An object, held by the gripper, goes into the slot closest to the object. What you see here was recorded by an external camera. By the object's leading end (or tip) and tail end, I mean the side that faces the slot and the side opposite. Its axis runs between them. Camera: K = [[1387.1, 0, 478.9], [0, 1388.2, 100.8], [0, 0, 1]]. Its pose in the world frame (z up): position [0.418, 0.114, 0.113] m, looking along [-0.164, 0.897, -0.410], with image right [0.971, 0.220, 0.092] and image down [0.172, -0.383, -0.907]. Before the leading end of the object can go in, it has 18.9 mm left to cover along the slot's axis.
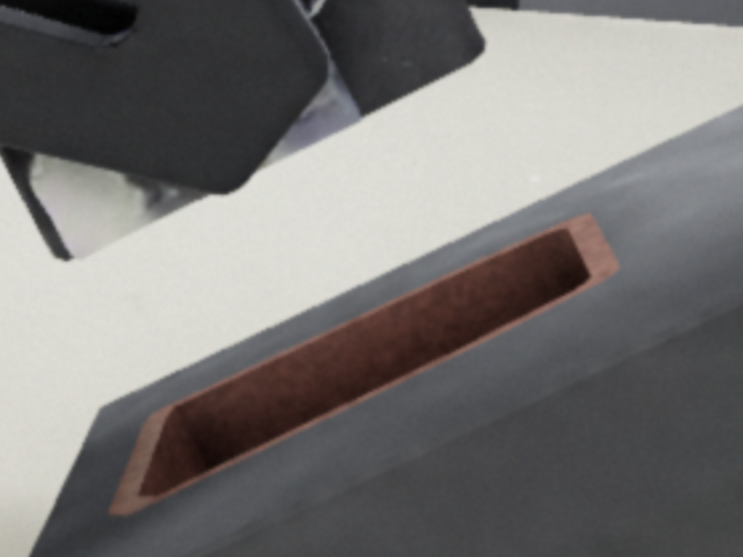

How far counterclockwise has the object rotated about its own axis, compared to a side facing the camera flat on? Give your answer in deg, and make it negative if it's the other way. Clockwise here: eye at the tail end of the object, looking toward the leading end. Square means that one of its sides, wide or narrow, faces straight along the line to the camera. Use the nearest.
-8
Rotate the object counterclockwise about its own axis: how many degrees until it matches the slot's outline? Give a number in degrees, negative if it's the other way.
-1
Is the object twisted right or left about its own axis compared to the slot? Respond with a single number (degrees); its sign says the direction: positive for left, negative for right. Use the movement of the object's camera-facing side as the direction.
-1
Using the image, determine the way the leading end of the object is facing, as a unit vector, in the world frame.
[0.53, -0.05, -0.85]
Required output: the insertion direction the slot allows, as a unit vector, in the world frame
[0.53, -0.06, -0.85]
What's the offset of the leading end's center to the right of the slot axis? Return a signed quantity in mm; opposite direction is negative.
+1.9
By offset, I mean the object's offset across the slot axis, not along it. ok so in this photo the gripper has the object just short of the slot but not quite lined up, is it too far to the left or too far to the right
too far to the right
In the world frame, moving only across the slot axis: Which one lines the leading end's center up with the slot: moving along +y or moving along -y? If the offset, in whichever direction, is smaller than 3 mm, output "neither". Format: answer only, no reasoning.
-y
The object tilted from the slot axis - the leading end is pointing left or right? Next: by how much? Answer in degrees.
0 degrees
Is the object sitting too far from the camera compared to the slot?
Yes
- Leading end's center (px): (280, 143)
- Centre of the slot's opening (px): (365, 354)
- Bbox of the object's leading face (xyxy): [63, 35, 489, 263]
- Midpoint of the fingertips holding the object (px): (290, 108)
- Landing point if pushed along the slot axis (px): (373, 323)
